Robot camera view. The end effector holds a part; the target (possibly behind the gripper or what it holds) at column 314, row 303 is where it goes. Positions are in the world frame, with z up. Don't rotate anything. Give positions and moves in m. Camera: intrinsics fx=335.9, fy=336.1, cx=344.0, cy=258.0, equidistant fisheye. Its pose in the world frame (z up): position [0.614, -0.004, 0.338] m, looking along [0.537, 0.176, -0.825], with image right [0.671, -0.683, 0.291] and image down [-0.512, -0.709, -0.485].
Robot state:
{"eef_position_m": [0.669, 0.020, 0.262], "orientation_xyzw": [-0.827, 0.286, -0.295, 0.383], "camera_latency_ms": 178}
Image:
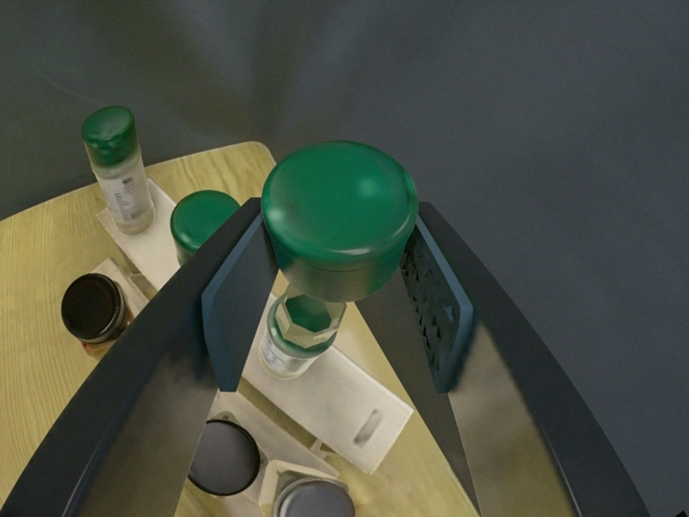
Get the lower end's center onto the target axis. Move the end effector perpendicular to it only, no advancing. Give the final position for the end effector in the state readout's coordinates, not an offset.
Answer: [0.676, 0.020, 0.262]

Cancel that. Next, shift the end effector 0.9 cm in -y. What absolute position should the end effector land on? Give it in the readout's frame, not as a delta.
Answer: [0.669, 0.011, 0.262]
